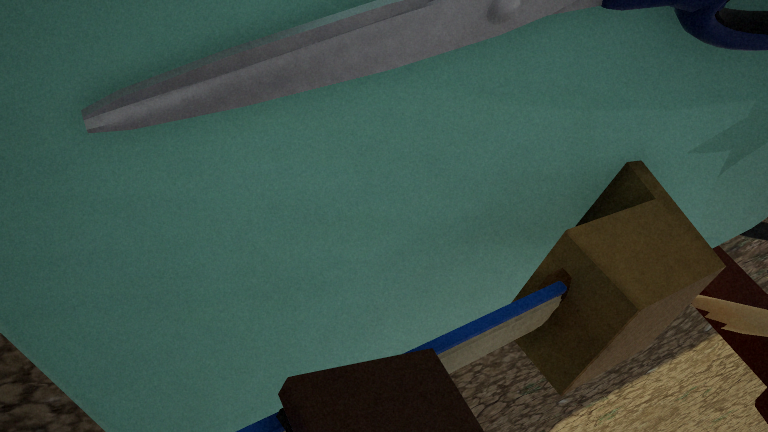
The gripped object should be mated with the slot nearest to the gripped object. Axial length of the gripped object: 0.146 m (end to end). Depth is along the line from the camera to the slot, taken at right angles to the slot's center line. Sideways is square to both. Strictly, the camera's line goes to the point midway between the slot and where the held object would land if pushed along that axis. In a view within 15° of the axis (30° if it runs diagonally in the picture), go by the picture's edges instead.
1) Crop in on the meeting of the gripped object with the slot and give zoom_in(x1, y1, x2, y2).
zoom_in(410, 220, 620, 430)
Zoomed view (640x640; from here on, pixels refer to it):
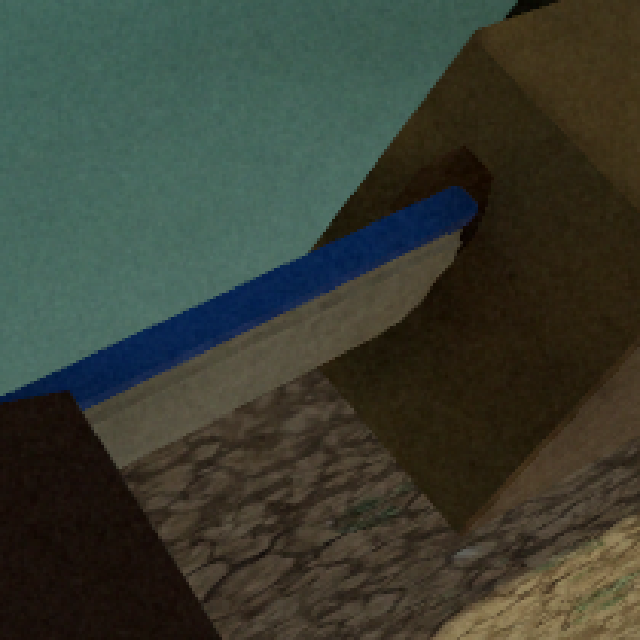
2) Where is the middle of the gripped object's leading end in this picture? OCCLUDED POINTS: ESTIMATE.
(433, 249)
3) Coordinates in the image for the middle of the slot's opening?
(428, 225)
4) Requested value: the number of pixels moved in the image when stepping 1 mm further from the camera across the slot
10.9
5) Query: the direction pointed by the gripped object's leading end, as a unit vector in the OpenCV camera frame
[0.72, -0.21, 0.66]
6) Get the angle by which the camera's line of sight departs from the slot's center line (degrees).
40°
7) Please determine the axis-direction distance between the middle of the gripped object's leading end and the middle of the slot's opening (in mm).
0.8 mm
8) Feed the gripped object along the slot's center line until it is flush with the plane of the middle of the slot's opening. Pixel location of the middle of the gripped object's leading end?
(440, 246)
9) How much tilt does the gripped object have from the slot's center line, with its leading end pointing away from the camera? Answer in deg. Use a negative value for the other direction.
1
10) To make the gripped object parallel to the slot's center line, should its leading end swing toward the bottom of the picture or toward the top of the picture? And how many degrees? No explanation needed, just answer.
down, 1°
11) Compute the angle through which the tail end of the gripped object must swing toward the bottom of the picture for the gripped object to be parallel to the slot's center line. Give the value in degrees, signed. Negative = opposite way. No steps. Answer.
-1
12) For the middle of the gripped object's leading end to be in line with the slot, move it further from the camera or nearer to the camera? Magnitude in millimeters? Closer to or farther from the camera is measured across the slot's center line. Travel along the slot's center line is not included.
further, 0.2 mm
